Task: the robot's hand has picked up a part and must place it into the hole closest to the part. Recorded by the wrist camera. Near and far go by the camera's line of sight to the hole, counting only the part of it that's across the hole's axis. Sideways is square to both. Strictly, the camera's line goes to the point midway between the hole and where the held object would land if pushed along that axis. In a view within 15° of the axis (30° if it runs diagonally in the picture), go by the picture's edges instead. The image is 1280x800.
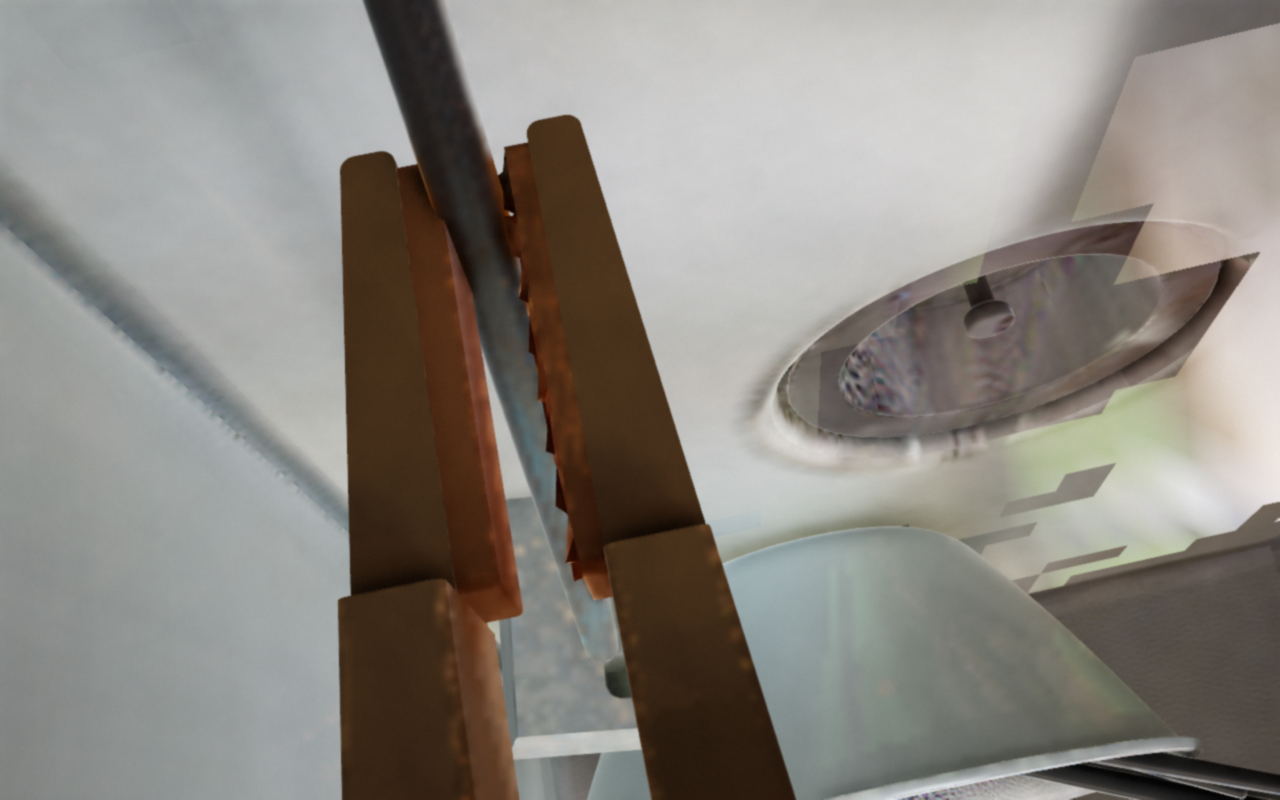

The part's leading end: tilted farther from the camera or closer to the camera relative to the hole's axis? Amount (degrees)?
10 degrees farther
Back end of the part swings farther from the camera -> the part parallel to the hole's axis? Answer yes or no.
yes
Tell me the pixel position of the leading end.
(601, 642)
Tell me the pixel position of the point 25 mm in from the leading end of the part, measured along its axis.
(594, 619)
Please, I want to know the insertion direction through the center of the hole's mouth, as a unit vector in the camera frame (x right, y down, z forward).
[-0.17, 0.45, 0.88]
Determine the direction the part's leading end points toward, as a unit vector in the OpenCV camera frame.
[0.03, 0.37, 0.93]
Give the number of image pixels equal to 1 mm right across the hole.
4.2
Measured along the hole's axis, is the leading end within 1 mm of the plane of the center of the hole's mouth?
no
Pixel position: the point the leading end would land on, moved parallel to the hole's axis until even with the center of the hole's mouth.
(588, 668)
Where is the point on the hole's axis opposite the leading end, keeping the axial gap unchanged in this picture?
(642, 649)
